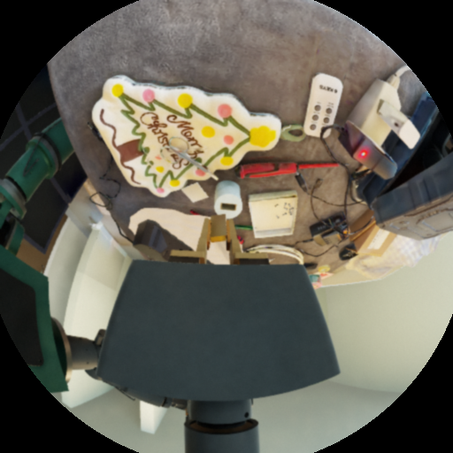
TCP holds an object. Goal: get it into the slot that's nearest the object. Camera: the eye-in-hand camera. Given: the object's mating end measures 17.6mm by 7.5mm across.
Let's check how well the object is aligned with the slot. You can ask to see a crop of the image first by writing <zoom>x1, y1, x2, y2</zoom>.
<zoom>160, 170, 260, 270</zoom>
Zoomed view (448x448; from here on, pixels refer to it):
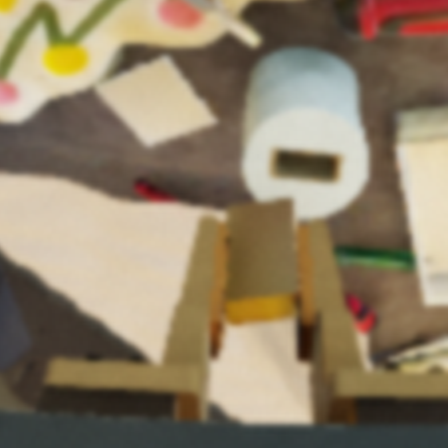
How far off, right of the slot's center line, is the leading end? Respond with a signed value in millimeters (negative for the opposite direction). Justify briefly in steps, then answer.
Leading end at (262, 212), slot at (305, 166)
Gap along the axis ≈ 32.7 mm
Pushed straight in, it lands at (262, 156)
Its miss has a component of 42.8 px left
Scale that way ≈ 3.3 px/mm
Offset = 42.8 / 3.3 = 13.0 mm
So: -13.0
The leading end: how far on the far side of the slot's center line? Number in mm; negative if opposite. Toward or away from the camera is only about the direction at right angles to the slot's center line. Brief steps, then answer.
Leading end at (262, 212), slot at (305, 166)
Gap along the axis ≈ 32.7 mm
Pushed straight in, it lands at (262, 156)
Its miss has a component of 12.3 px closer to the camera
Scale that way ≈ 2.91 px/mm
Offset = 12.3 / 2.91 = 4.2 mm
So: -4.2
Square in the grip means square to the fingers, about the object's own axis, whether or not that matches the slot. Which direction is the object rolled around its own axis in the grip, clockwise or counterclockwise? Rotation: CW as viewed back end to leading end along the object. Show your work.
Across its leading end, its midline runs from (229, 217) to (295, 208)
Square in the fingers, that would run from (229, 211) to (295, 214)
So it's rolled about 11° counterclockwise
So: counterclockwise
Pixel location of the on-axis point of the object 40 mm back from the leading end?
(264, 308)
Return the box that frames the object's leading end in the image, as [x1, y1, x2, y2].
[227, 196, 297, 228]
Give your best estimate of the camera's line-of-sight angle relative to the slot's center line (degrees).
28 degrees
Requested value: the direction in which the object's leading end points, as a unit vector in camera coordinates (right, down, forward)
[-0.05, -0.57, 0.82]
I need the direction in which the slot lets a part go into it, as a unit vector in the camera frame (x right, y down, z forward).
[-0.04, -0.57, 0.82]
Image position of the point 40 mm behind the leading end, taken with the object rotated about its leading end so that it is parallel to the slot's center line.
(262, 308)
